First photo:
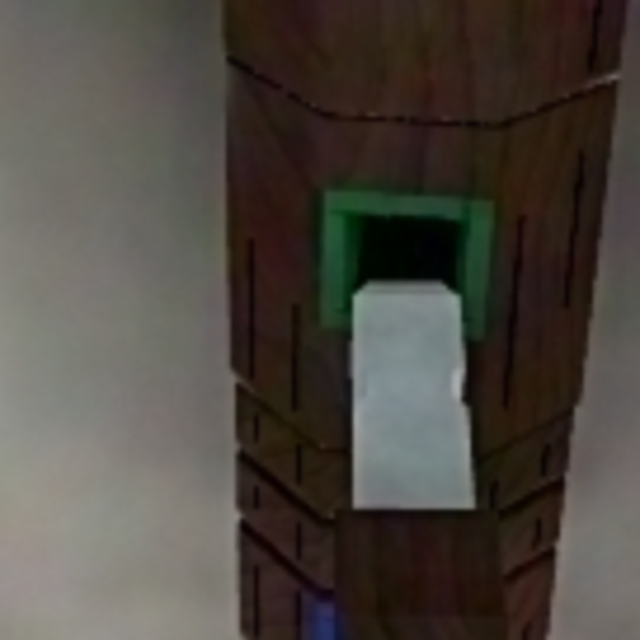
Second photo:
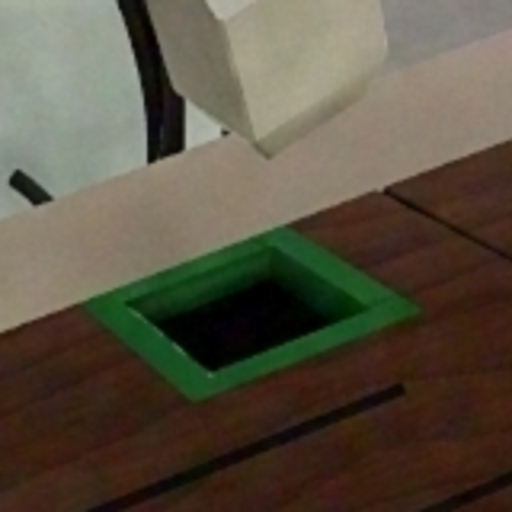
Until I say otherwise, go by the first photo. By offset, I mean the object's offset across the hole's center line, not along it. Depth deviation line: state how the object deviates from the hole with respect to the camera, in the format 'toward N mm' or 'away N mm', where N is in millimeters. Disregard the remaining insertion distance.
toward 4.6 mm
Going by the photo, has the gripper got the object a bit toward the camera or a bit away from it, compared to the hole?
A bit toward the camera, 4.6 mm.
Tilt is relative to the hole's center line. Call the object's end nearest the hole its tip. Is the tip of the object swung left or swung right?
It's swung left.
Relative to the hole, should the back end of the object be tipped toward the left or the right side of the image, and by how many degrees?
Toward the left side, 6.2 degrees
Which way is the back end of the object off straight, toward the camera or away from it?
Away from the camera, by 14.4°.
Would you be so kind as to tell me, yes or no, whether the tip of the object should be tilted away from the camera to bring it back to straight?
Yes
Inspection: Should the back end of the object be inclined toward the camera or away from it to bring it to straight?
The back end should be inclined 14.4° toward the camera.
